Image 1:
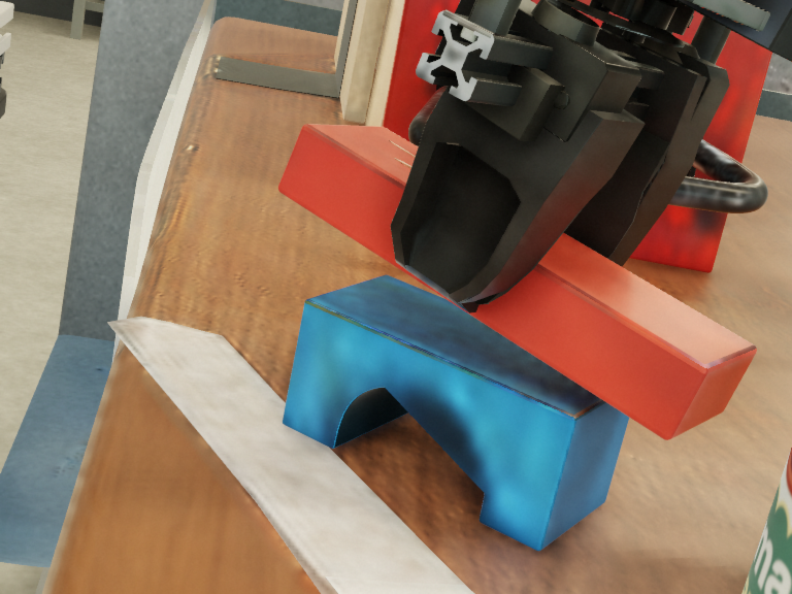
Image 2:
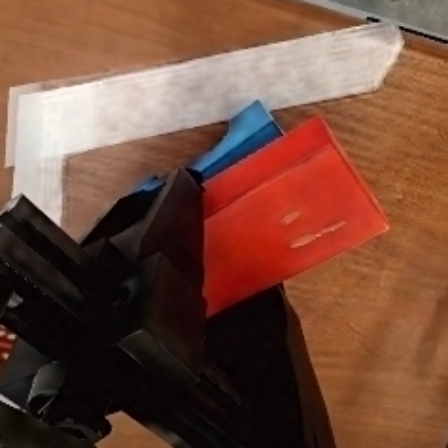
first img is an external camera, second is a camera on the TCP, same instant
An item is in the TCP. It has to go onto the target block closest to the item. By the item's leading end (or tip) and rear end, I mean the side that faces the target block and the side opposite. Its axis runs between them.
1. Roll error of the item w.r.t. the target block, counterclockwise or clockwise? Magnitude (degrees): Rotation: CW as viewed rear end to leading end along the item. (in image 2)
clockwise, 1 degree
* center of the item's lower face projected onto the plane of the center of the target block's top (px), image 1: x=481, y=348
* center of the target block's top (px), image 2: x=220, y=213
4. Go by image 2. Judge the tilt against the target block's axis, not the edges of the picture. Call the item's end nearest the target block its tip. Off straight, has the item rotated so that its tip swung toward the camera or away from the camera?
Toward the camera
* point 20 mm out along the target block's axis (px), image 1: x=494, y=239
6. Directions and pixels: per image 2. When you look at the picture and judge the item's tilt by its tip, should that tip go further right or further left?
The tip should go further left.
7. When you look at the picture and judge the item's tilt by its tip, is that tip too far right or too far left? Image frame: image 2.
The tip is too far right.
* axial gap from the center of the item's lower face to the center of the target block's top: 10 mm
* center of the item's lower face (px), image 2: x=206, y=232
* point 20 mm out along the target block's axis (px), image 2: x=225, y=253
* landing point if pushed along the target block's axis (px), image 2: x=205, y=214
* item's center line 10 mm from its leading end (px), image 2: x=204, y=259
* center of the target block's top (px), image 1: x=471, y=338
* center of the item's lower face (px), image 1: x=492, y=300
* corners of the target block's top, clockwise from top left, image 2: x=111, y=235, x=273, y=118, x=327, y=191, x=172, y=298
